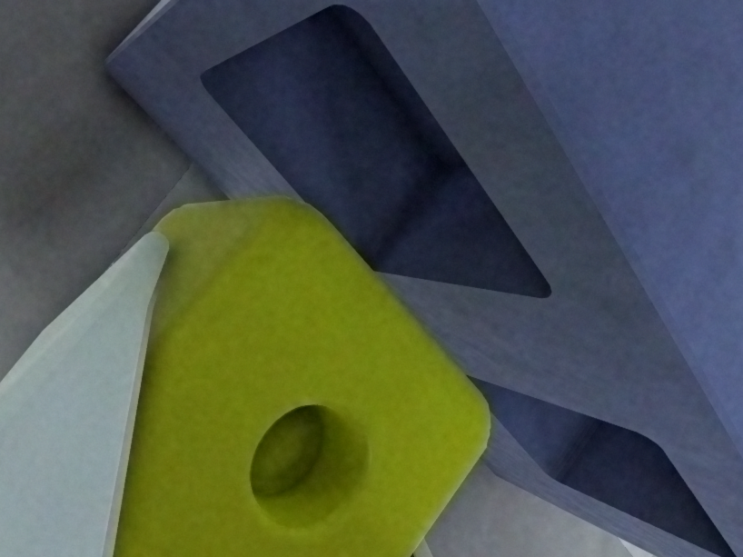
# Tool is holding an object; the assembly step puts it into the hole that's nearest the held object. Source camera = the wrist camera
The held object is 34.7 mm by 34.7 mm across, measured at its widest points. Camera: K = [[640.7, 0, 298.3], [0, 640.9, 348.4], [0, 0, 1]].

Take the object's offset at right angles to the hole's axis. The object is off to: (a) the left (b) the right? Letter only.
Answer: b

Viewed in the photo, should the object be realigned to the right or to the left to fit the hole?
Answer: Left

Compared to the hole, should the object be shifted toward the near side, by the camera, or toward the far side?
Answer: Toward the near side, 3.7 mm.

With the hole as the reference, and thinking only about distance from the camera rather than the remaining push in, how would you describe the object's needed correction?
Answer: Closer to the camera

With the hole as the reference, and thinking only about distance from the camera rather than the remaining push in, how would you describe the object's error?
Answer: Further from the camera than the target
